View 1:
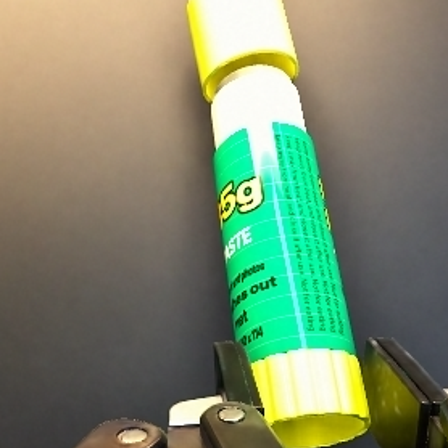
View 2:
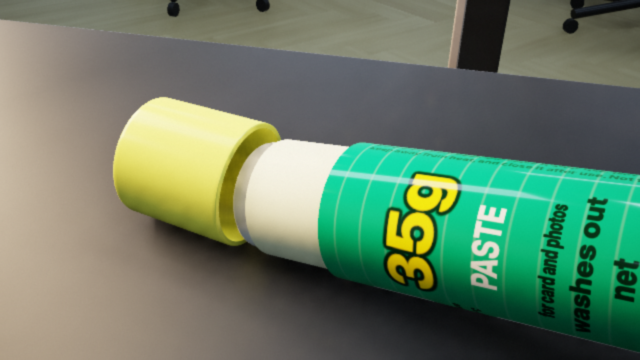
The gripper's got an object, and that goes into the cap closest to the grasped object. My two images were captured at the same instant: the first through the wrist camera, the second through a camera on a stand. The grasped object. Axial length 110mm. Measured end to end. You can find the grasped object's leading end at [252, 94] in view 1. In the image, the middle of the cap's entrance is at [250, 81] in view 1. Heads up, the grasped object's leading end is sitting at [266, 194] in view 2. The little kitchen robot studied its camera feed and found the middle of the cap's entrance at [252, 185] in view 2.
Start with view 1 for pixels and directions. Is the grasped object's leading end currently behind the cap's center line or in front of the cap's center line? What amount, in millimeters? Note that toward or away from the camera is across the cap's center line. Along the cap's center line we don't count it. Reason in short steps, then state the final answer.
View 1: leading end at [252, 94], cap at [250, 81]
View 2: leading end at [266, 194], cap at [252, 185]
Let g be the gap along the axis, d the offset away from view 1's camera, and s the offset to the right in view 1
s ≈ -0.2 mm
In view 1 it looks 3.9 mm out along the axis: 0.85 g + 0.53 d = 3.9
In view 2 it looks 1.1 mm across the axis (down is positive): 0.63 d - 0.78 s = 1.1
Solving: g = 3.7 mm, d = 1.5 mm
Answer: 1.5 mm behind

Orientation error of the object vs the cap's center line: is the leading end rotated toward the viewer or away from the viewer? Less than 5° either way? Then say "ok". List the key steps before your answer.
If it were straight, the object would be seen about 59° from end-on
It's seen about 47° from end-on
Its tail end leans 59 - 47 = 12° toward the viewer, so its leading end points away from the viewer
Answer: Away

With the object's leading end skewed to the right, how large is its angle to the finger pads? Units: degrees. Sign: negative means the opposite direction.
-2
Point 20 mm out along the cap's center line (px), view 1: [263, 138]
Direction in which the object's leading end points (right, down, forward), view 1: [-0.07, -0.90, 0.43]
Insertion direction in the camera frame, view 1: [-0.17, -0.96, 0.24]
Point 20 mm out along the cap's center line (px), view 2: [328, 208]
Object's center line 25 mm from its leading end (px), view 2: [357, 211]
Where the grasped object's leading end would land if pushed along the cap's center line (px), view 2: [252, 190]
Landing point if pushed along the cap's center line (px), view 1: [250, 84]
